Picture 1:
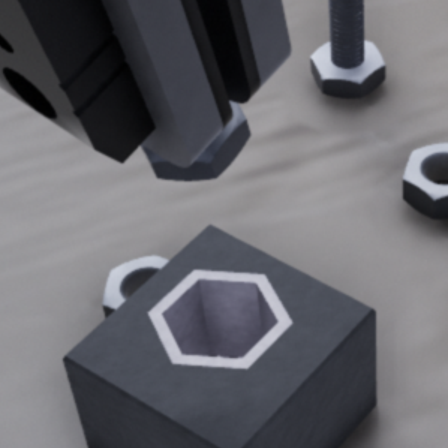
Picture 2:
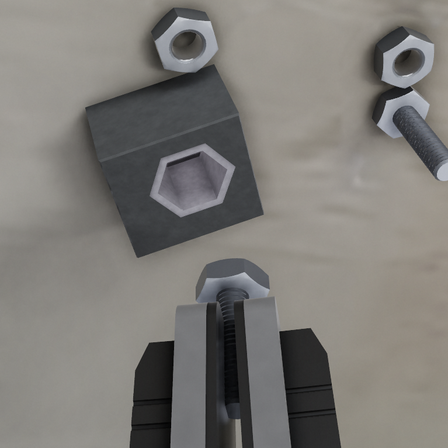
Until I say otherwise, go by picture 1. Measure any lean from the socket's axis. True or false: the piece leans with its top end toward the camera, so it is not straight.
True
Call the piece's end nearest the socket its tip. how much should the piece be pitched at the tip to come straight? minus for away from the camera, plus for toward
+13°
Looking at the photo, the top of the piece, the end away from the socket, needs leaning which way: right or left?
right
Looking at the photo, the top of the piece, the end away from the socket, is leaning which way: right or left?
left
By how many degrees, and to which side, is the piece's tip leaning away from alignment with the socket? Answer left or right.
7 degrees, right
